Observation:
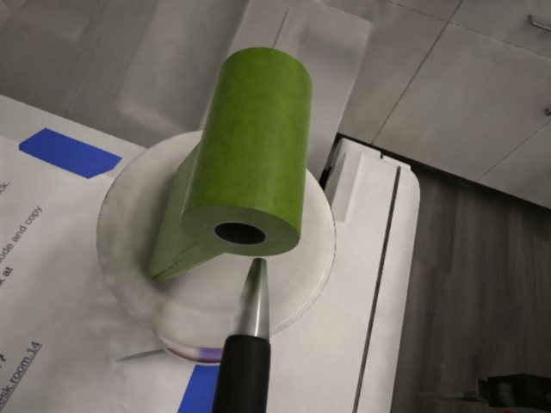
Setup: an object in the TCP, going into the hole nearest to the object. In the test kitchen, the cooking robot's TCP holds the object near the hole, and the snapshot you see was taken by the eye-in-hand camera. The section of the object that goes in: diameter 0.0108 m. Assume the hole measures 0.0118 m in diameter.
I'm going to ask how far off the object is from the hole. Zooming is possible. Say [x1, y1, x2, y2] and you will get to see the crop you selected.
[150, 173, 390, 413]
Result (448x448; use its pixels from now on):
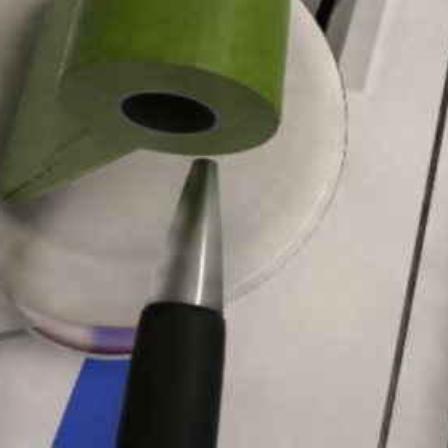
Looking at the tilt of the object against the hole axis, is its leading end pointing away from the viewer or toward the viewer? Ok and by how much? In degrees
4° away
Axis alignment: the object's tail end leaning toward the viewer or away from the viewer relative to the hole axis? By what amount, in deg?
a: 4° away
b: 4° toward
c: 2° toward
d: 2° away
b
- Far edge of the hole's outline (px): (167, 132)
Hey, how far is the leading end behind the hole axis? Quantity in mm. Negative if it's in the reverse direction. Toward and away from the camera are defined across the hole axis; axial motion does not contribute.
7.7
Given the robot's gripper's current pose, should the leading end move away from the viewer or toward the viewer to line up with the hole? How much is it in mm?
7.7 mm toward
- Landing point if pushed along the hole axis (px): (207, 143)
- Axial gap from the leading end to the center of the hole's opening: 2.8 mm
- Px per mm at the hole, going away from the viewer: 3.3
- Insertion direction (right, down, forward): [0.11, -0.87, 0.48]
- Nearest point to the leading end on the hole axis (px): (164, 135)
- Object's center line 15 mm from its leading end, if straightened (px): (189, 280)
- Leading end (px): (205, 163)
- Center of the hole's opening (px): (168, 114)
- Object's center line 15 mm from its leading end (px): (189, 278)
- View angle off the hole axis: 67°
